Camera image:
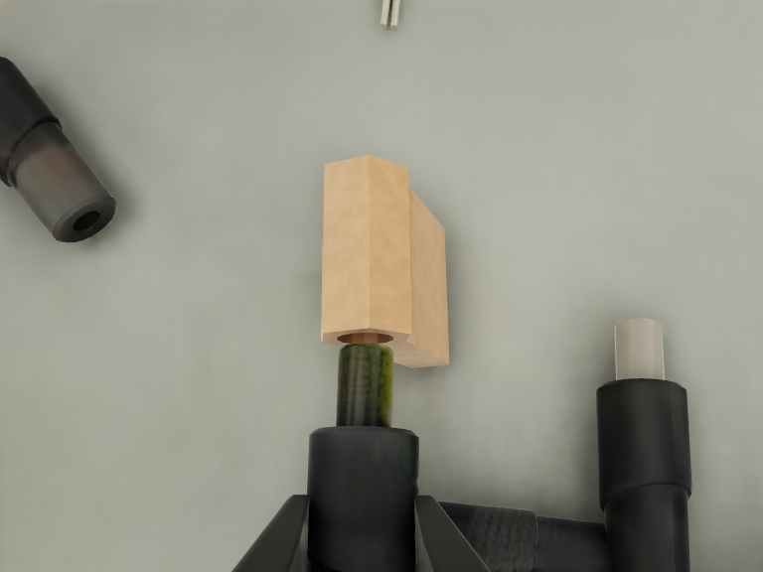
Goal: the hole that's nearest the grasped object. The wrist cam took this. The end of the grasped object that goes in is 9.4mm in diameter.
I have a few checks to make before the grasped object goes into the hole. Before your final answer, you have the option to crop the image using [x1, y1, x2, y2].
[160, 230, 480, 550]
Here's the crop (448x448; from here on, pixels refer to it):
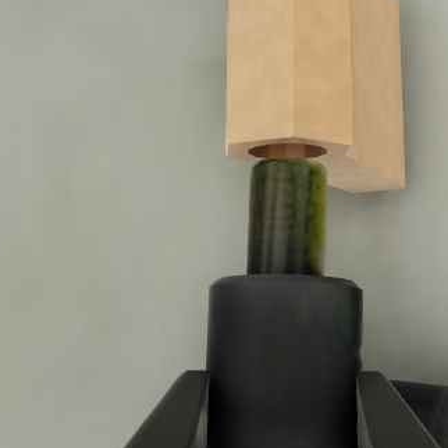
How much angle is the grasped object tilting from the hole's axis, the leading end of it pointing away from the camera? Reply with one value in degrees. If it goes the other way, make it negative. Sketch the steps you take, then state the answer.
If it were straight, the grasped object would be seen about 79° from end-on
It's seen about 77° from end-on
Its rear end leans 79 - 77 = 2° closer to the camera, so its leading end points farther from the camera
So: 2
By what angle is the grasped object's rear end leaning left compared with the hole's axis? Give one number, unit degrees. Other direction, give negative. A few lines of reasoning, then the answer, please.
Leading end at [288, 165]
30 mm back along its center line: [282, 428]
If it were straight, that would be at [289, 428]
The difference has a component of 7.2 px left
At about 8.94 px/mm, that's 7.2 / 8.94 = 0.8 mm
Its rear end leans asin(0.8 / 30) = 2° that way, so its leading end points right
So: 2
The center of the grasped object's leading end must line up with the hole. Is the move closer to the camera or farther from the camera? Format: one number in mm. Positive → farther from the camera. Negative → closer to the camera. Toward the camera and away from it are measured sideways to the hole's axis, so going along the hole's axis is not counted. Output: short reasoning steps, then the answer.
Leading end at [288, 165], hole at [287, 151]
Gap along the axis ≈ 2.3 mm
Pushed straight in, it lands at [288, 146]
Its miss has a component of 5.4 px closer to the camera
Scale that way ≈ 1.69 px/mm
Offset = 5.4 / 1.69 = 3.2 mm
So: 3.2
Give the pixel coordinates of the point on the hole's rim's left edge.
[247, 152]
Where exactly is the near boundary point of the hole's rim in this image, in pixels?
[287, 143]
